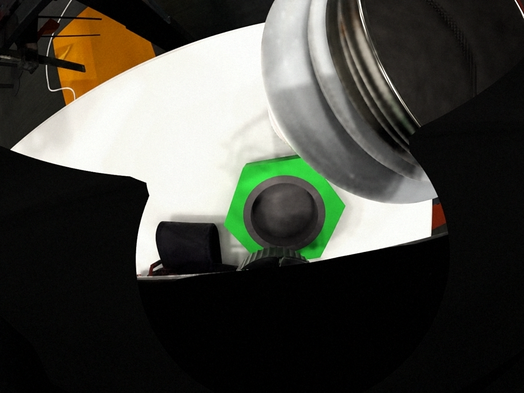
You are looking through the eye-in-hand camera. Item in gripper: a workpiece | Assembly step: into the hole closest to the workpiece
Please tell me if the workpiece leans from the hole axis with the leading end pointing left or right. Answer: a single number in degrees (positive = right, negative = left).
0
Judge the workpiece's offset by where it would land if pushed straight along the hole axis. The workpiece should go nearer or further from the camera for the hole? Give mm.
Nearer, 32.9 mm.
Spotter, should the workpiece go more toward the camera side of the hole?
Yes
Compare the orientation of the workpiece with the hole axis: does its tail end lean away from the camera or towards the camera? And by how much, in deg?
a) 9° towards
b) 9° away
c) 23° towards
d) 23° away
a
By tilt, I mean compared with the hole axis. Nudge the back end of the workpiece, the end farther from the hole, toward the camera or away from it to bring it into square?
Away from it
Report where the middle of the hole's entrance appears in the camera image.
(284, 216)
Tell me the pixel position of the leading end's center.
(275, 285)
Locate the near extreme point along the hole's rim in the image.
(282, 182)
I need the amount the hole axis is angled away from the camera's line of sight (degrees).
21
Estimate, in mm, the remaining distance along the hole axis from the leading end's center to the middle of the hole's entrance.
Can't tell exactly from this far: probably 62 to 87 mm. A closer look would help.
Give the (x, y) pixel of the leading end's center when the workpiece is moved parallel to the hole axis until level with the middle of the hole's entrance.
(275, 245)
